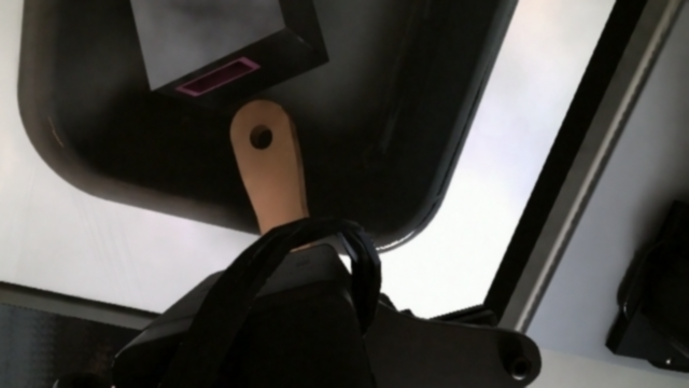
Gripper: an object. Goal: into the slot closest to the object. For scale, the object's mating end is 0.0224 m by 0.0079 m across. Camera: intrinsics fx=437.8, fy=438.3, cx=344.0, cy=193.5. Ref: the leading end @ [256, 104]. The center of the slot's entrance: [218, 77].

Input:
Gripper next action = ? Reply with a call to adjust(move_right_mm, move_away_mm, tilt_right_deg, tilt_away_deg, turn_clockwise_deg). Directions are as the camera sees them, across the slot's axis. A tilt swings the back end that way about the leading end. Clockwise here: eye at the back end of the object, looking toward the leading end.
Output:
adjust(-10.7, -7.7, 0, 1, -10)
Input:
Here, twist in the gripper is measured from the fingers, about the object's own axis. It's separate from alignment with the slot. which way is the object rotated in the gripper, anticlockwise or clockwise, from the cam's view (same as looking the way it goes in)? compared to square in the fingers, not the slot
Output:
anticlockwise
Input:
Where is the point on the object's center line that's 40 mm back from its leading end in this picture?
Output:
[282, 210]
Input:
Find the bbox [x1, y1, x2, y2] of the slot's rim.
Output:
[181, 60, 254, 93]
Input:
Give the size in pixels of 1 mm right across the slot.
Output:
3.0
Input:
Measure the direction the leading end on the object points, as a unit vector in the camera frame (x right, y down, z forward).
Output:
[-0.26, -0.96, 0.13]
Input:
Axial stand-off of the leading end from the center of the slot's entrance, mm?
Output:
9 mm
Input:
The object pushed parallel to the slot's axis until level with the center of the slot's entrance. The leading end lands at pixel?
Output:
[250, 80]
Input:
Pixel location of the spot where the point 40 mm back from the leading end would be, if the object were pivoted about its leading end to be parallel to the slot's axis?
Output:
[283, 210]
